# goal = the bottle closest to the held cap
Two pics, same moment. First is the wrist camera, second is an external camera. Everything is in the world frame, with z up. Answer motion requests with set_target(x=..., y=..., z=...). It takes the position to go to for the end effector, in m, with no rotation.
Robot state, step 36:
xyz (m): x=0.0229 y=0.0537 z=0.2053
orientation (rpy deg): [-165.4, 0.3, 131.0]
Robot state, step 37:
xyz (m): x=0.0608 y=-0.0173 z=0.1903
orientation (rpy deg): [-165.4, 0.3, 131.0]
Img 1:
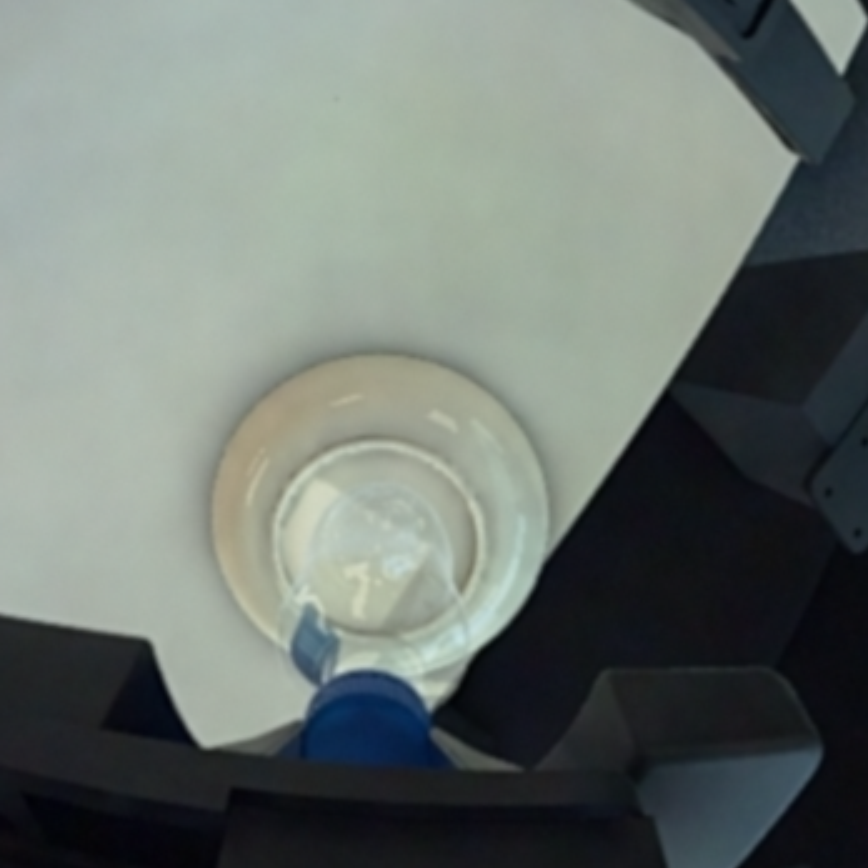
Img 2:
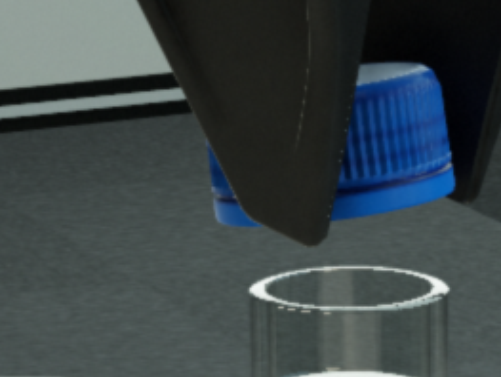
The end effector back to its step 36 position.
set_target(x=0.0229, y=0.0537, z=0.2053)

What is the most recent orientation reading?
[-165.4, 0.3, 131.0]

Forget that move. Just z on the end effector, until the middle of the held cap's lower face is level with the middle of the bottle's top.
set_target(x=0.0608, y=-0.0173, z=0.1792)

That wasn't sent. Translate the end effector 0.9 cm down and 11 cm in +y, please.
set_target(x=0.0608, y=0.0927, z=0.1813)
